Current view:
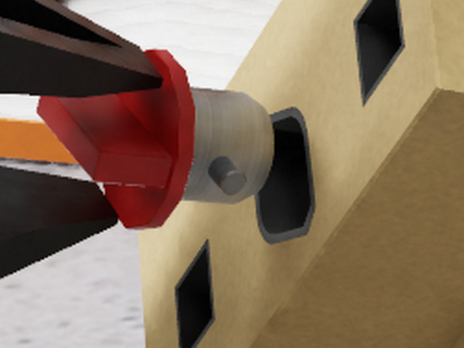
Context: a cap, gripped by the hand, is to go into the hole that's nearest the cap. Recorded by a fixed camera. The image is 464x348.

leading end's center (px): [252, 149]
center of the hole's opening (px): [281, 175]
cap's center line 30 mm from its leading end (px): [69, 132]
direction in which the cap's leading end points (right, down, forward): [0.85, 0.06, 0.52]

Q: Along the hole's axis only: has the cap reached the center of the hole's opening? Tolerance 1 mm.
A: no
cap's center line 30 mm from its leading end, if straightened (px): [60, 118]
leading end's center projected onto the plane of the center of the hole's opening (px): [293, 156]

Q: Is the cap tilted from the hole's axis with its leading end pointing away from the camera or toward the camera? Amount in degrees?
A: away, 8.0°

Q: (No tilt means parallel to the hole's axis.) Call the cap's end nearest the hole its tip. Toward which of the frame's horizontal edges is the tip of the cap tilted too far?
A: Toward the top edge

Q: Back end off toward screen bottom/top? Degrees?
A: Toward screen bottom, 3.5°

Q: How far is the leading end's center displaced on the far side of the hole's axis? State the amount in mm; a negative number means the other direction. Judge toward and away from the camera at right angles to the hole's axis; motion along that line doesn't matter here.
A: -4

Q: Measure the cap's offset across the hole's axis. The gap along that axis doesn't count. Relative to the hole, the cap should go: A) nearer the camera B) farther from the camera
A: B
